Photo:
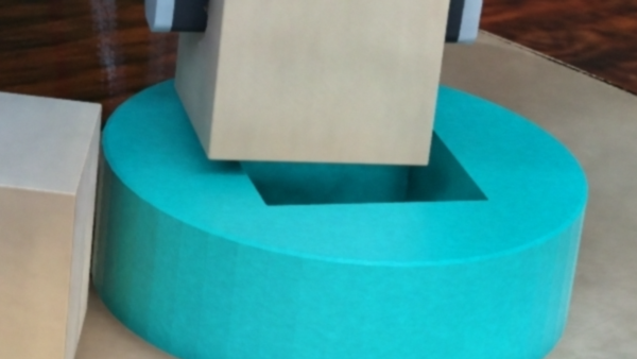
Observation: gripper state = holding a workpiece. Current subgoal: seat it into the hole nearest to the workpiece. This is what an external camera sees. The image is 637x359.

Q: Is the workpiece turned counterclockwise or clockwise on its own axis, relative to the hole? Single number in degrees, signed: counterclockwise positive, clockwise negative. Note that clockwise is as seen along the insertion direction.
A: -5

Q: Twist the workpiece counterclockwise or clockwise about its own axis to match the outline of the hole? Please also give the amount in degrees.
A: Counterclockwise, 5°
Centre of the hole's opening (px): (345, 155)

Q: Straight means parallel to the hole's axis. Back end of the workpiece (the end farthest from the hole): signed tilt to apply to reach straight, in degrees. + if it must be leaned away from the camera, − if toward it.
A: -4°

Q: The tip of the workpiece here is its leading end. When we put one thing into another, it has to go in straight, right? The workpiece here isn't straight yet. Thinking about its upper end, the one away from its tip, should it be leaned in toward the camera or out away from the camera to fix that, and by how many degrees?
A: In toward the camera, 4 degrees.

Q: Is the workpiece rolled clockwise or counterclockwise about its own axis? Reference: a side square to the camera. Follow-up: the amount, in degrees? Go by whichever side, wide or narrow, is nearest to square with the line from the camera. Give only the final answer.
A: Counterclockwise, 13°
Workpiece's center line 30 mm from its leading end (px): (309, 22)
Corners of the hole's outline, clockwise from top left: (208, 113), (417, 110), (489, 200), (266, 206)
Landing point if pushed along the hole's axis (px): (296, 139)

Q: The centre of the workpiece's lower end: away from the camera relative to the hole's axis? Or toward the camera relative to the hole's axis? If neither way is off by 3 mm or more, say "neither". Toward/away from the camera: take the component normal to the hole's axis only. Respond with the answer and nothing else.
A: Away

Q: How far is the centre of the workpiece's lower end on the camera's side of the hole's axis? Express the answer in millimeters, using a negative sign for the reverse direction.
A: -7.4
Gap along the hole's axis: 4.0 mm

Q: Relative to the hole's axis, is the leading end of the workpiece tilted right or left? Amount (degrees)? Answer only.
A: 0°

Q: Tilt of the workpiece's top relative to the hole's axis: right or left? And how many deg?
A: 0°
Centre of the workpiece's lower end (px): (297, 125)
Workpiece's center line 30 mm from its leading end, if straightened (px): (309, 24)
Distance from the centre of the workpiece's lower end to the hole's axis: 15.9 mm
